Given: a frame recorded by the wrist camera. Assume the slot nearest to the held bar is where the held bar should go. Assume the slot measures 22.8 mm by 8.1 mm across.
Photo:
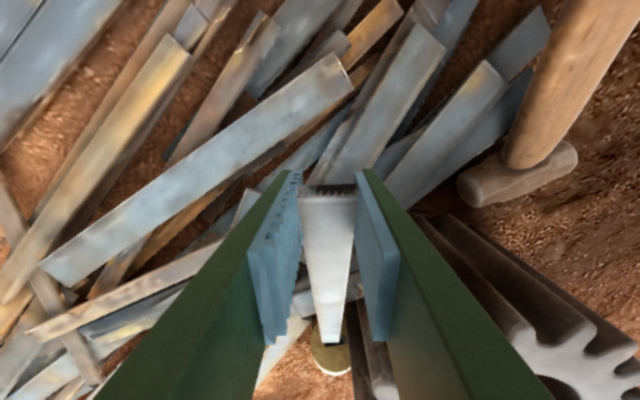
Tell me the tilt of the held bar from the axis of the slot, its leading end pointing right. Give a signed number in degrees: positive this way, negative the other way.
1.1
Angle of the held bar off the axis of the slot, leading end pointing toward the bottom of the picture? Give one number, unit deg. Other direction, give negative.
-1.3
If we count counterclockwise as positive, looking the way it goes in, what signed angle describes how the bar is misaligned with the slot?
-6.6°
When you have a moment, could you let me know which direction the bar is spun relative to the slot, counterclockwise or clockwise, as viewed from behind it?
Clockwise
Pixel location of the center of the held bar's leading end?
(330, 339)
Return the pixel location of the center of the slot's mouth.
(334, 341)
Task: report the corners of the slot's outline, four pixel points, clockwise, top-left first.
(324, 338), (343, 335), (345, 343), (325, 346)
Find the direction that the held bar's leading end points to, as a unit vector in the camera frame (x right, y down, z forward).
[0.04, 0.67, 0.74]
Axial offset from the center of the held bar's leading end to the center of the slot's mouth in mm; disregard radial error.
Hard to tell when looking along the axis: about 0 to 30 mm. A look from the side would settle it.
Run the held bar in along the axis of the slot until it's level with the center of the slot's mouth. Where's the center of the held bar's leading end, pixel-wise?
(330, 341)
